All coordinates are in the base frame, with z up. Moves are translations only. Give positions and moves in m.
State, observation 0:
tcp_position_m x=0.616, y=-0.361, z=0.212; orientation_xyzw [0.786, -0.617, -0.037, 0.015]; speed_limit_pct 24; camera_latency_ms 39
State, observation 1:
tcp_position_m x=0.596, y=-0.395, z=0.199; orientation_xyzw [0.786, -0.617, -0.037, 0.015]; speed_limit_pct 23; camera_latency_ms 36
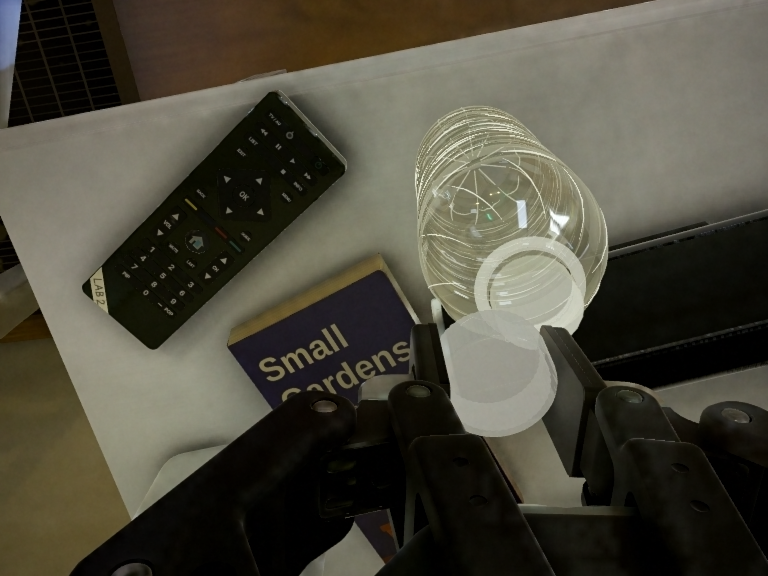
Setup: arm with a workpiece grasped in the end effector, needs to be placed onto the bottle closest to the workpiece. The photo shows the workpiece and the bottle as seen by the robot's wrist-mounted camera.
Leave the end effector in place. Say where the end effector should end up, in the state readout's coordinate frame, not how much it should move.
x=0.596, y=-0.395, z=0.199
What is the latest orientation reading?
[0.786, -0.617, -0.037, 0.015]
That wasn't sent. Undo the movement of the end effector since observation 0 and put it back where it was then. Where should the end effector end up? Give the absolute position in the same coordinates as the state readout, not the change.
x=0.616, y=-0.361, z=0.212
